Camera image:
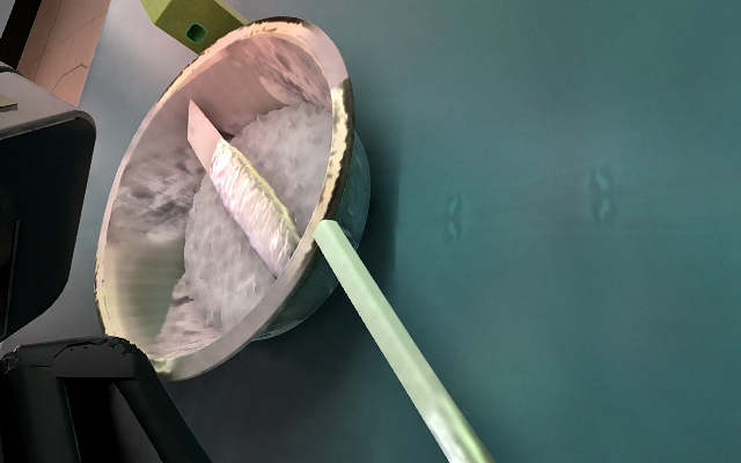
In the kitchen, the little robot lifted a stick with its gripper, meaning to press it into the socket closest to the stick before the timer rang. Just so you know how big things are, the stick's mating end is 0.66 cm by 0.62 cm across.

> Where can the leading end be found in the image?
(324, 227)
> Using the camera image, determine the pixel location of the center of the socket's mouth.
(196, 33)
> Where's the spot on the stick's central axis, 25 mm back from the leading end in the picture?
(368, 294)
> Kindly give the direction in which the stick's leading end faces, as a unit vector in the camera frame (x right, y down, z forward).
[-0.48, -0.64, 0.61]
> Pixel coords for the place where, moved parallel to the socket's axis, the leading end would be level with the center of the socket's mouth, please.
(187, 21)
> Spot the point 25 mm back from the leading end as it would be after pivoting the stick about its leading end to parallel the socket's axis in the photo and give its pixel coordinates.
(368, 294)
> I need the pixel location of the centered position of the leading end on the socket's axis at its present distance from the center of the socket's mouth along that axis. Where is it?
(332, 239)
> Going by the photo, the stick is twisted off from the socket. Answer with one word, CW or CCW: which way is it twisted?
CCW
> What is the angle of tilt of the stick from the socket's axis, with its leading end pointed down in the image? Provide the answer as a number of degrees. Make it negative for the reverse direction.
0.1
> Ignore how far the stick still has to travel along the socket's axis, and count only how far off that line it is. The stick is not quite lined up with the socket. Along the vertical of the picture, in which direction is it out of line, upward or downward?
Upward
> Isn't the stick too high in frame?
Yes
